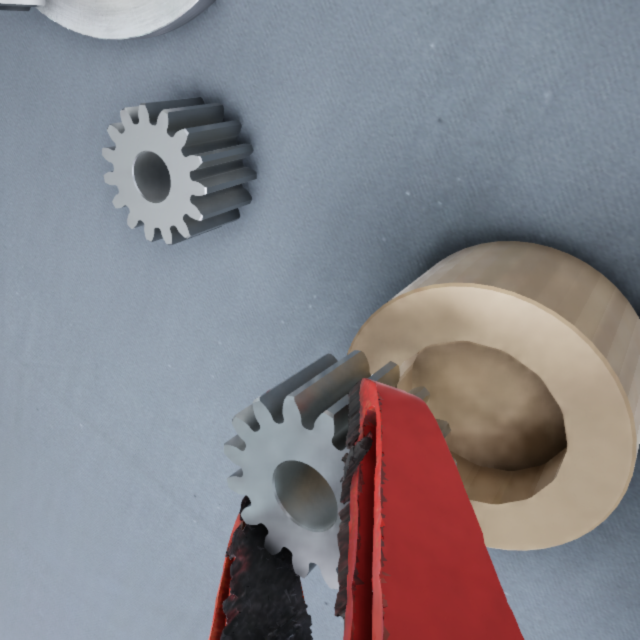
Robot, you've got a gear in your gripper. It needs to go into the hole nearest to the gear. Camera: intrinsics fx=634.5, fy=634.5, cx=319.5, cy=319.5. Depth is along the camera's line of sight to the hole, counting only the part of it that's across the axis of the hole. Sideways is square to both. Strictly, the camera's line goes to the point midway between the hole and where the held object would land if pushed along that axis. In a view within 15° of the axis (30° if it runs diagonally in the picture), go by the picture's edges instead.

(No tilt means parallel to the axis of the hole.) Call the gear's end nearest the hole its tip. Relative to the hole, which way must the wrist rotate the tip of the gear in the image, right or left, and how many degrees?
Left, 4 degrees
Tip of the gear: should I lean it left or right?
Left.
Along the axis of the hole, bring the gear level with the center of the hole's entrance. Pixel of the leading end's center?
[403, 398]
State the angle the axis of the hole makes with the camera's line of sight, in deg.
35 degrees
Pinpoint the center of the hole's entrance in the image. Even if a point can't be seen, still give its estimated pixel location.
[471, 425]
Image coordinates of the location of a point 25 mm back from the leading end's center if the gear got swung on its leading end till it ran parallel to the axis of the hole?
[311, 501]
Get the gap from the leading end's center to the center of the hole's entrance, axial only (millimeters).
20 mm
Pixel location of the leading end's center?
[368, 437]
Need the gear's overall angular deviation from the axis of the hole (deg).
4 degrees
